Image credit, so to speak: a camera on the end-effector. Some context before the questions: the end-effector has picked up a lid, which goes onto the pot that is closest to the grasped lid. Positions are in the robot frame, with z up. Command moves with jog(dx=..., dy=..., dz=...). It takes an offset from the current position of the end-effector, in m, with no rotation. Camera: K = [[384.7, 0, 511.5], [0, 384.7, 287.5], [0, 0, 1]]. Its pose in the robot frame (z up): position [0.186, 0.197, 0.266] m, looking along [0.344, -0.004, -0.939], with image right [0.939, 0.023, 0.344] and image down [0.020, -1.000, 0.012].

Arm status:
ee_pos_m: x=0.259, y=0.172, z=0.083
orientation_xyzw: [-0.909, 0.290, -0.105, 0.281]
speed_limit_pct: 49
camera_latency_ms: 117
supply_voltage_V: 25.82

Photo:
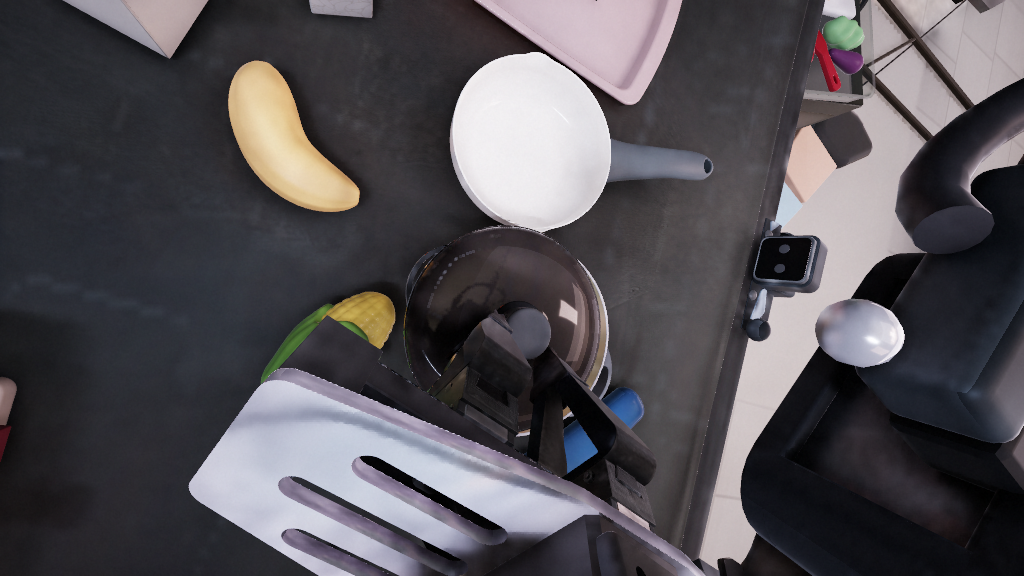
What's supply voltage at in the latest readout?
25.82 V

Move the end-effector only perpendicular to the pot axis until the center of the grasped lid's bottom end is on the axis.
jog(dx=0.011, dy=-0.006, dz=0.000)
